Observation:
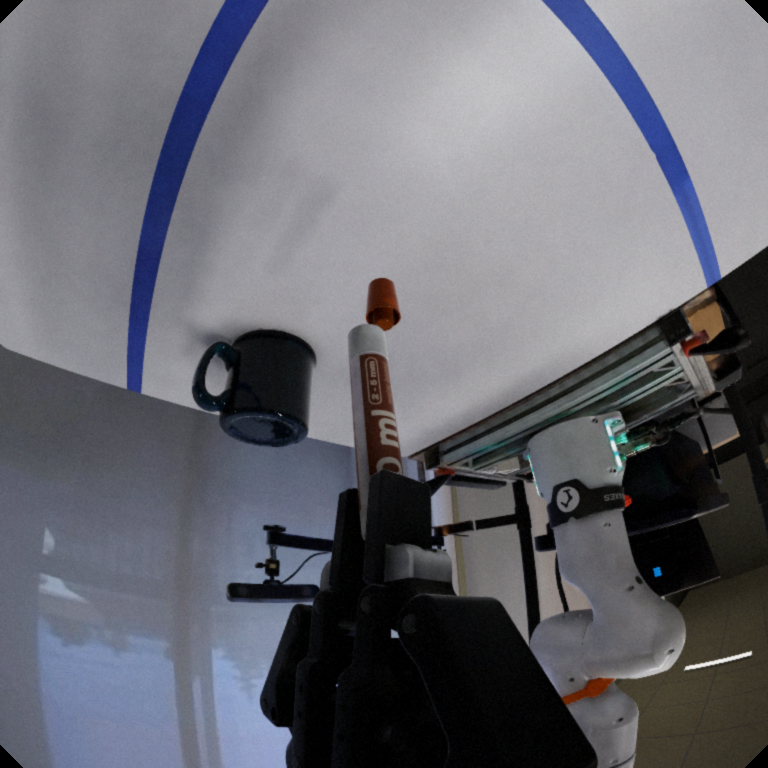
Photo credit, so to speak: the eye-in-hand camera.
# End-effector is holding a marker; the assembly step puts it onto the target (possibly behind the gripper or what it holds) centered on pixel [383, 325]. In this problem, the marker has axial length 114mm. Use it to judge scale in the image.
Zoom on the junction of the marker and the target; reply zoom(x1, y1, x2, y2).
zoom(300, 260, 460, 420)
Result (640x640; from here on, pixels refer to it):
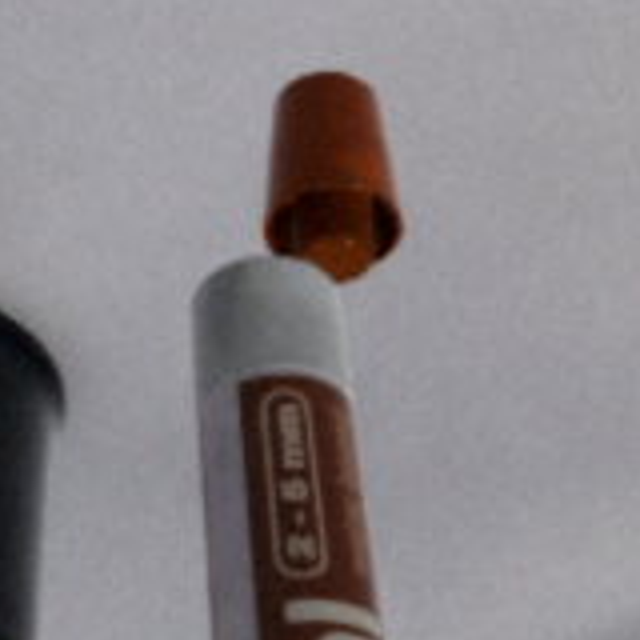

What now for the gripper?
Tilt the marker's rear end 3.3° to the left and 3.1° further from the camera, pivoting on its leading end. Shift the marker 9 mm to the right and 8 mm further from the camera. Then guide it straight on.
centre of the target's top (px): [335, 262]
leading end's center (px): [264, 305]
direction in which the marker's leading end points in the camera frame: [-0.10, -0.82, 0.56]
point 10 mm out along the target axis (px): [338, 324]
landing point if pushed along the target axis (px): [263, 223]
